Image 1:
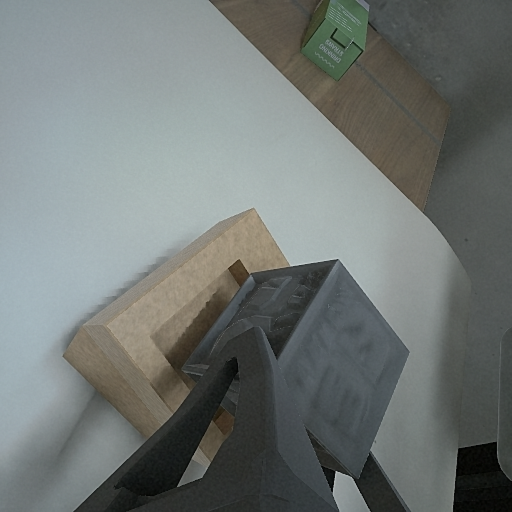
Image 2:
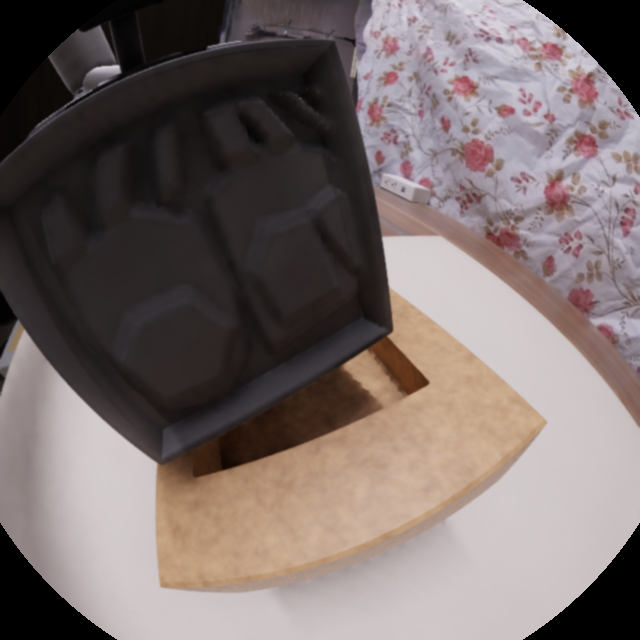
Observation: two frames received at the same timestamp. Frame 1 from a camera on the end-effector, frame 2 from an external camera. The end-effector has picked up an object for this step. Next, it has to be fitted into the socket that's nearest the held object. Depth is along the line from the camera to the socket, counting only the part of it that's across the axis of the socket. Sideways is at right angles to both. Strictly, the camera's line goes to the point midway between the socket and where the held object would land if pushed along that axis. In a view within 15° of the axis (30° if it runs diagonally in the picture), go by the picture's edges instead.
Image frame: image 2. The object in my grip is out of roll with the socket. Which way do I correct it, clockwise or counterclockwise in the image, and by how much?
Clockwise, by 11°.
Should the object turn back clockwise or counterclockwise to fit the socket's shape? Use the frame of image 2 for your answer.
clockwise
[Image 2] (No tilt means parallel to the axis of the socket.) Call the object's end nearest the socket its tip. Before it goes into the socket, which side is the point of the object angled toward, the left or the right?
It's angled toward the right.
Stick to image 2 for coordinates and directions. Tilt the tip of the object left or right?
Left
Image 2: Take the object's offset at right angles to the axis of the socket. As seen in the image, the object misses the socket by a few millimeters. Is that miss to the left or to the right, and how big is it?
To the left, 7.5 mm
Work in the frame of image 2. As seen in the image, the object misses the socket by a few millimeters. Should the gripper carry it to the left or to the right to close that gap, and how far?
To the right, 7.5 mm
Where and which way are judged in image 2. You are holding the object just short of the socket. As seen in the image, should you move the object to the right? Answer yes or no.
Yes
